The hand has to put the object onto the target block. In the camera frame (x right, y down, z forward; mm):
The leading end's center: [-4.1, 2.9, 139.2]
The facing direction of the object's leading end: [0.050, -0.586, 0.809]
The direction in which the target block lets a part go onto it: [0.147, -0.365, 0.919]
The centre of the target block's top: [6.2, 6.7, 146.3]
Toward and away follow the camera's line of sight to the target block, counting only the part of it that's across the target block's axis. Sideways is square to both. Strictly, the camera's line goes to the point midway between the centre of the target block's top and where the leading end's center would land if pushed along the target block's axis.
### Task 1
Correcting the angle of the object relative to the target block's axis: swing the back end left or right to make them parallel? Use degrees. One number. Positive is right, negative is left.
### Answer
-9
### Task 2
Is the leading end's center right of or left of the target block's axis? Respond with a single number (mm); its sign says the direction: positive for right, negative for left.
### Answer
-10.8
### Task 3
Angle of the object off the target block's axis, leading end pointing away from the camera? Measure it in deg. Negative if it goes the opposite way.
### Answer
-12
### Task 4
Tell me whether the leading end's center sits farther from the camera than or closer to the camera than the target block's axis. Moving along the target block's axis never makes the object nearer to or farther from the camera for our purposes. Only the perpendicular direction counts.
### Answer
closer
